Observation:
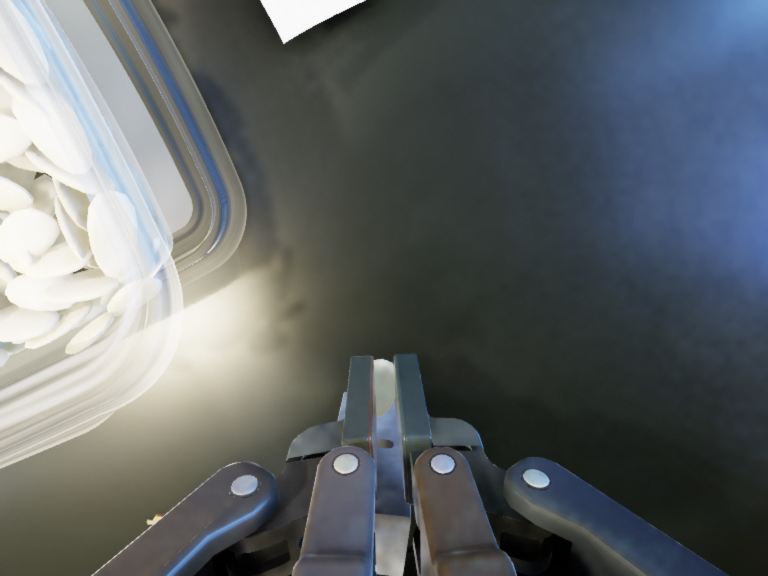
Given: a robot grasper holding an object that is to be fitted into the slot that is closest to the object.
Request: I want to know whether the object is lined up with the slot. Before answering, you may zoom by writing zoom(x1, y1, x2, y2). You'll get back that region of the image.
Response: zoom(320, 310, 460, 450)
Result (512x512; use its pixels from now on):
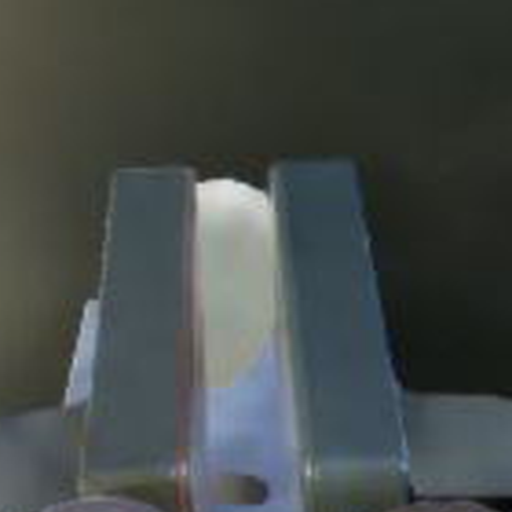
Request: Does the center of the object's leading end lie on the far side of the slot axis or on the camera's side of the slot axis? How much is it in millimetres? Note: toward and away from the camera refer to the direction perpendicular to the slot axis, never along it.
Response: far side, 1 mm
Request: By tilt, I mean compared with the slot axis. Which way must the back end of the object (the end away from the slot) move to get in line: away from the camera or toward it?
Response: Away from the camera
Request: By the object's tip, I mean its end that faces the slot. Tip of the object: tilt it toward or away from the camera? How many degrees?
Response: Toward, 5°
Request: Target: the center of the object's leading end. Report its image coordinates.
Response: (203, 389)
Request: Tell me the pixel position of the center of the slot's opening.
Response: (191, 484)
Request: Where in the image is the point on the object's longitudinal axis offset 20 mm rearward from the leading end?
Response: (226, 189)
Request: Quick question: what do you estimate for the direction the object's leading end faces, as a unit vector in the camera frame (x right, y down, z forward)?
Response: [-0.10, 0.93, 0.36]
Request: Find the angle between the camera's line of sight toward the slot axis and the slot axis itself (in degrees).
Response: 55°
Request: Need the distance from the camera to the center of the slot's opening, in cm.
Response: 14.6 cm
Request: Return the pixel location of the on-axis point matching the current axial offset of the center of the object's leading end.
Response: (201, 394)
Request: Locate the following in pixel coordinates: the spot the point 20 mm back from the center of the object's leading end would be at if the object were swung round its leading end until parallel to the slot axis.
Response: (226, 178)
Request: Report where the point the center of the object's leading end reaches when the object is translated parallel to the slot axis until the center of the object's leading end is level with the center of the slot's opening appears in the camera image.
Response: (192, 479)
